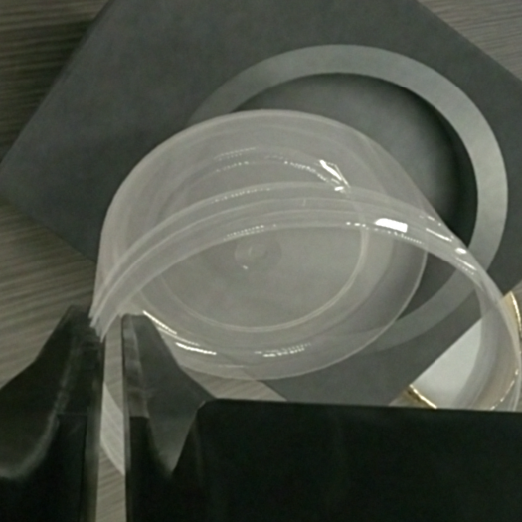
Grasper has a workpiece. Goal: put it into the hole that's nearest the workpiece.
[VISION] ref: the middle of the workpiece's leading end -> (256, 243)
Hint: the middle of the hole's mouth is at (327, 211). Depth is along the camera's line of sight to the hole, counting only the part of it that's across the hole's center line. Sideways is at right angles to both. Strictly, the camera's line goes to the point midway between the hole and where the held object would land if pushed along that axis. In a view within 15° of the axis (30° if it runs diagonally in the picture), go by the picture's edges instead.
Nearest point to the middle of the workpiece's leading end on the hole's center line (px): (344, 243)
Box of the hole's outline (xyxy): [186, 72, 478, 335]
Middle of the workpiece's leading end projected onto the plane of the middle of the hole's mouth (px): (249, 211)
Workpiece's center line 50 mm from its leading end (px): (294, 393)
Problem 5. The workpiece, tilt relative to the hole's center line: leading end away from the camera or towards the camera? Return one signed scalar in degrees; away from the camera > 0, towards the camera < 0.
-11
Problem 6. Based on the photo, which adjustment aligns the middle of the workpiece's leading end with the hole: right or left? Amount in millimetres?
Right, 21 mm
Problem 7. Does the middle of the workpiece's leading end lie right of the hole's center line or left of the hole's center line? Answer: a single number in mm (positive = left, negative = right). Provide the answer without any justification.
21
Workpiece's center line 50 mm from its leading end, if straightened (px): (282, 355)
